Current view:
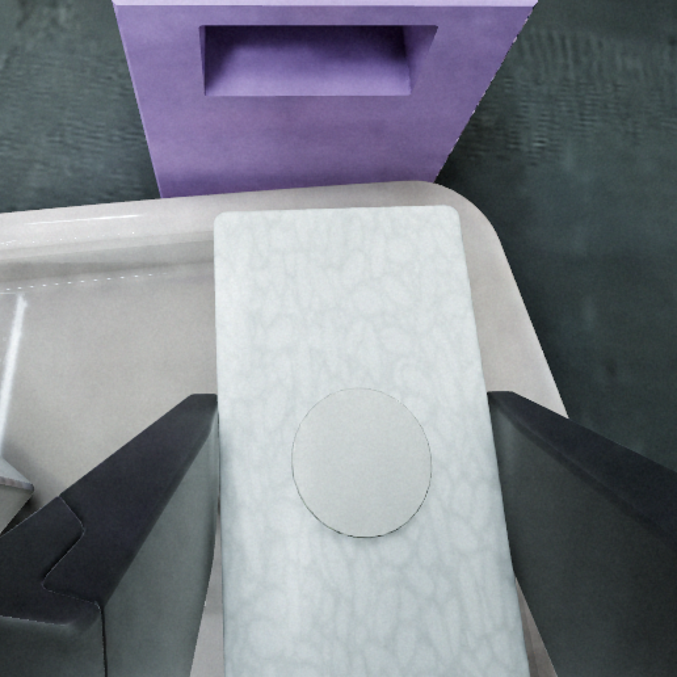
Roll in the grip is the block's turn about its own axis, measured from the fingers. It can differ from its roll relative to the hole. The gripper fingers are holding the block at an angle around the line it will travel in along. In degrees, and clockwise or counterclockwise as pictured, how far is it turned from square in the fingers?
4 degrees, clockwise
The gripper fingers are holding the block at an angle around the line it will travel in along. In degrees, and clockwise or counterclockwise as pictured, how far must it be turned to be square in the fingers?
4 degrees, counterclockwise
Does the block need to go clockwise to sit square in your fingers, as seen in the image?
No
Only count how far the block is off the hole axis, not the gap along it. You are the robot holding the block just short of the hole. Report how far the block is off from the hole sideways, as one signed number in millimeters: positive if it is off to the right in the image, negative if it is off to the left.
+0.7 mm
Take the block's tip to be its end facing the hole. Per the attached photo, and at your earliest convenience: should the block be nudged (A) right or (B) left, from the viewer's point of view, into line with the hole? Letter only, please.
B
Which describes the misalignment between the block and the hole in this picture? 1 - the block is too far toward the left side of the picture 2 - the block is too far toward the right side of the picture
2
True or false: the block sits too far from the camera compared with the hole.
True
